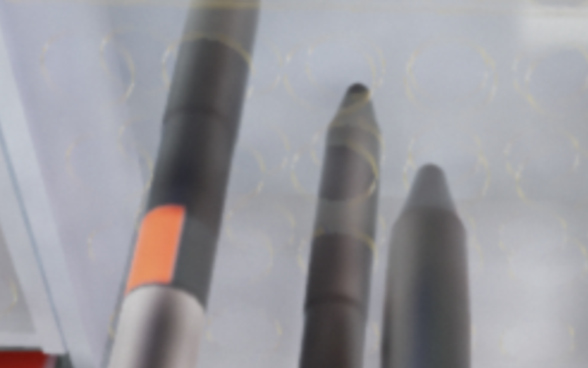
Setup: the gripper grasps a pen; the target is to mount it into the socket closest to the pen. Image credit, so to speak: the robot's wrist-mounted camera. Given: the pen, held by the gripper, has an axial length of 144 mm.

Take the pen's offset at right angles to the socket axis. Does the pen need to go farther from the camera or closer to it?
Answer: Closer to the camera, by 2.3 mm.
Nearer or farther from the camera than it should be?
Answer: farther
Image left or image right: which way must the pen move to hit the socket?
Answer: Image right
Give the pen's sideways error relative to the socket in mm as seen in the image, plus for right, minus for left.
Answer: -2.6 mm
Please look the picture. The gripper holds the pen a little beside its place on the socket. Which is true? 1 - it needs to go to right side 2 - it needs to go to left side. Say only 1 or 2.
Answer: 1
